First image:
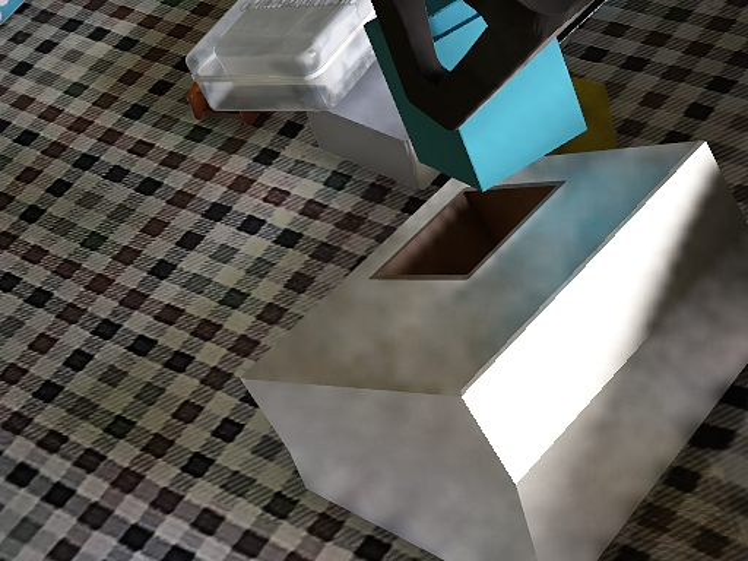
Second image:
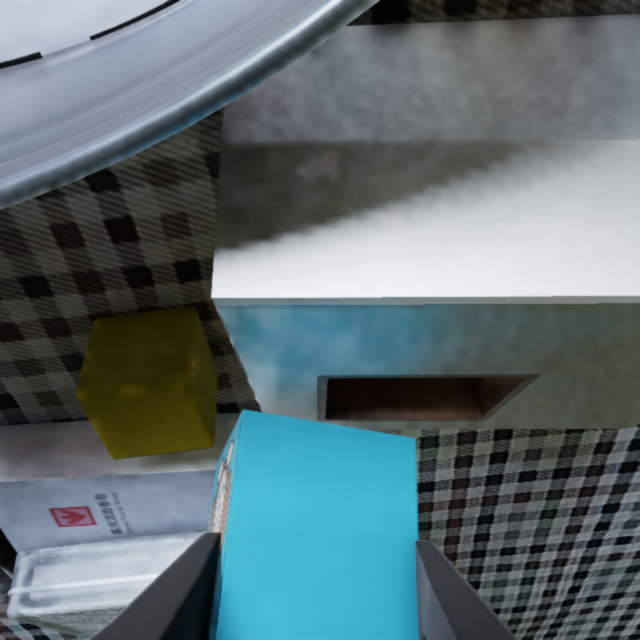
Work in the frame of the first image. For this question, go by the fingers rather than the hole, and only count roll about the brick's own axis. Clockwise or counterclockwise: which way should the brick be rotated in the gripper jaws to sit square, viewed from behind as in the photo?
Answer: Counterclockwise
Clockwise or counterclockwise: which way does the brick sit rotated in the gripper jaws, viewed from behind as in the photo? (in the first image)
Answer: Clockwise
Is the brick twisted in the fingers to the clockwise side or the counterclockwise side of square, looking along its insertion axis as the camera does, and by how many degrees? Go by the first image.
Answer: the clockwise side, 14.8 degrees
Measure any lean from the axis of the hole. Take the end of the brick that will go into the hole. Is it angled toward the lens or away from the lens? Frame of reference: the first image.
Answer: Away from the lens
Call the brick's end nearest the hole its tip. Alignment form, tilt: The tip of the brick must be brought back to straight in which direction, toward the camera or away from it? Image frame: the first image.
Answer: The tip must be brought back 6.2° toward the camera.
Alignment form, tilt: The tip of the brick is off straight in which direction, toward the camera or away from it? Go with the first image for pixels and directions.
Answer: The tip is off straight by 6.2° away from the camera.
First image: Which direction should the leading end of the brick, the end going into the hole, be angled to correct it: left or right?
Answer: right
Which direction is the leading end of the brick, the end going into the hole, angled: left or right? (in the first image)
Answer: left
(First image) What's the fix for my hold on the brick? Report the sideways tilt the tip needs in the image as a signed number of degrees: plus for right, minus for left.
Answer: 8.8°
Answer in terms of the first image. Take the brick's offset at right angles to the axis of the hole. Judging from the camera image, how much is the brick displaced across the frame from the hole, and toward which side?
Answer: 17.7 mm toward the right
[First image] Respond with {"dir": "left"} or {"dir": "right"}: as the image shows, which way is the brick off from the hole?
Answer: {"dir": "right"}
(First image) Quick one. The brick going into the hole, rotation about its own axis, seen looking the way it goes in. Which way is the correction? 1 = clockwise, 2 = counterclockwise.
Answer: 2
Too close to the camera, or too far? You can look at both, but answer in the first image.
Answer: Too far.
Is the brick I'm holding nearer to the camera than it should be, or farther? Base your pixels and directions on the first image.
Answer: It's farther than it should be.
